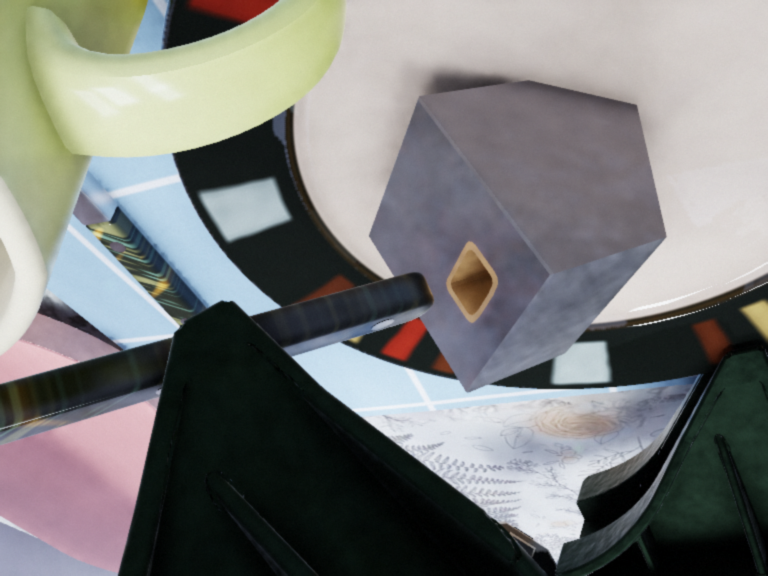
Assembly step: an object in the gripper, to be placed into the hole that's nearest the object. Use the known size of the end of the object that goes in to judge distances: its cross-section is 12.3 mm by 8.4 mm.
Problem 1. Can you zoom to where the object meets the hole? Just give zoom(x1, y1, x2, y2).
zoom(300, 100, 620, 420)
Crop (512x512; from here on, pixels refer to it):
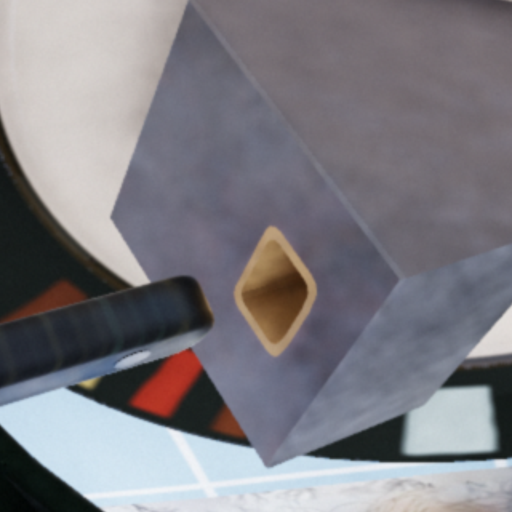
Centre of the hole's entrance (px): (273, 293)
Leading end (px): (201, 308)
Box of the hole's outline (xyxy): [238, 233, 312, 351]
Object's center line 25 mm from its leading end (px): (40, 354)
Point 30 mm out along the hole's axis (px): (91, 350)
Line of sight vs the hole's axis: 55°
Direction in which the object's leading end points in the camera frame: [0.88, -0.24, 0.41]
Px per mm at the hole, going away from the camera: 4.1
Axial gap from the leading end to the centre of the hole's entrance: 9.4 mm
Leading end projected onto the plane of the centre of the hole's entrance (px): (254, 291)

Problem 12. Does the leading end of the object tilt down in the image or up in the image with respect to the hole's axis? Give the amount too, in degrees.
Down, 1°

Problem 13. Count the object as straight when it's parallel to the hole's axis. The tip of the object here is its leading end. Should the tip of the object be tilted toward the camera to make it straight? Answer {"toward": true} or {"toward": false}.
{"toward": false}

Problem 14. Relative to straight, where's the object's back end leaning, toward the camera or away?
It's leaning away from the camera.

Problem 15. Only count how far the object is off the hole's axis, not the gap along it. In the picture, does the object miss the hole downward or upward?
It misses upward in the picture.

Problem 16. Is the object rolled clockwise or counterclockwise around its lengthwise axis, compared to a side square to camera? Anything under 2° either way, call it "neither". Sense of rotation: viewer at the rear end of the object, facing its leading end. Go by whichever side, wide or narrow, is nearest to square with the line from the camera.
Counterclockwise

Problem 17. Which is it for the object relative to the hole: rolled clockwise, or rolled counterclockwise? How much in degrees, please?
Clockwise, 13°

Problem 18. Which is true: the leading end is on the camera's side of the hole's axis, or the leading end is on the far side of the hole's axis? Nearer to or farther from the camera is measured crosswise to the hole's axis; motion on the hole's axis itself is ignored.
Far side

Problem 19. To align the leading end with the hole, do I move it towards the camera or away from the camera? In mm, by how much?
Towards, 4.5 mm
